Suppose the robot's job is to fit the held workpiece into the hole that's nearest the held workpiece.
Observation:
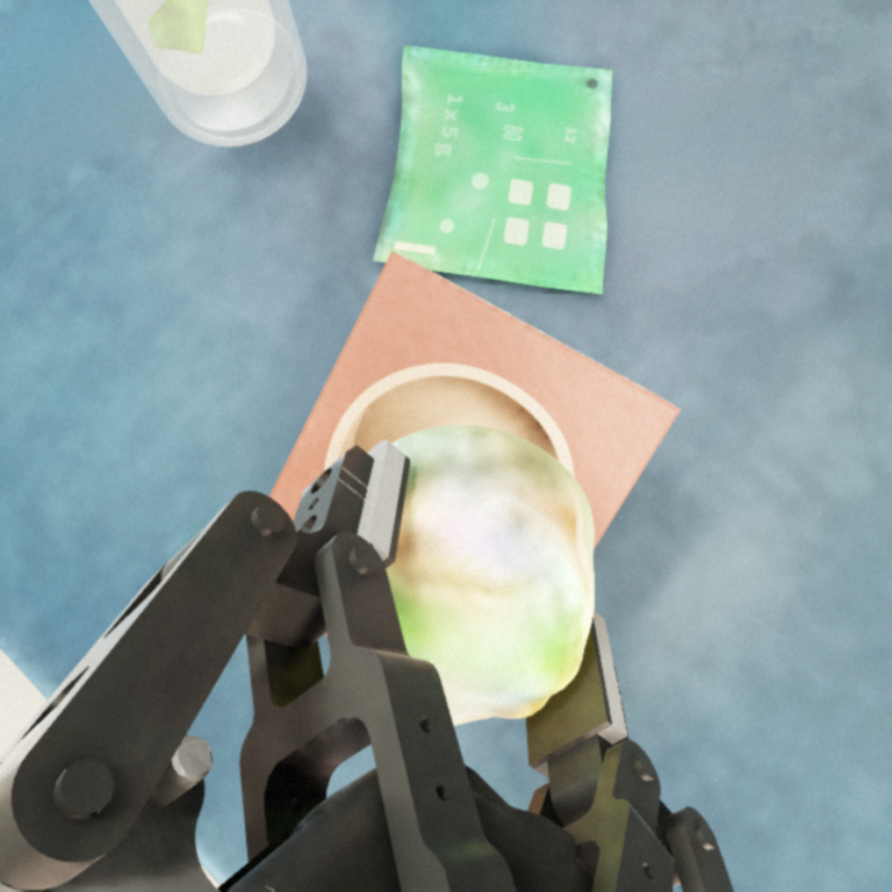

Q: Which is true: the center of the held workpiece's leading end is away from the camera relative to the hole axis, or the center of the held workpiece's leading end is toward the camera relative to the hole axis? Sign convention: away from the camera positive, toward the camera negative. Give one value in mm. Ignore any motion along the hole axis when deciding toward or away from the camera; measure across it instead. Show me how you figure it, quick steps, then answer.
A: Leading end at [469, 517], hole at [447, 486]
Gap along the axis ≈ 22.2 mm
Pushed straight in, it lands at [471, 494]
Its miss has a component of 3.8 px away from the camera
Scale that way ≈ 3.34 px/mm
Offset = 3.8 / 3.34 = 1.1 mm
Answer: +1.1
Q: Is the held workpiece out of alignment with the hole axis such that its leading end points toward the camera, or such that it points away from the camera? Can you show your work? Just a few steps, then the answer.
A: If it were straight, the held workpiece would be seen about 18° from end-on
It's seen about 41° from end-on
Its rear end leans 41 - 18 = 23° away from the camera, so its leading end points toward the camera
Answer: toward
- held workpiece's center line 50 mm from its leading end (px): [452, 678]
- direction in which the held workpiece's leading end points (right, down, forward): [0.09, -0.57, 0.82]
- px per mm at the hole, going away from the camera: 3.3
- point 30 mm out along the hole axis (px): [440, 518]
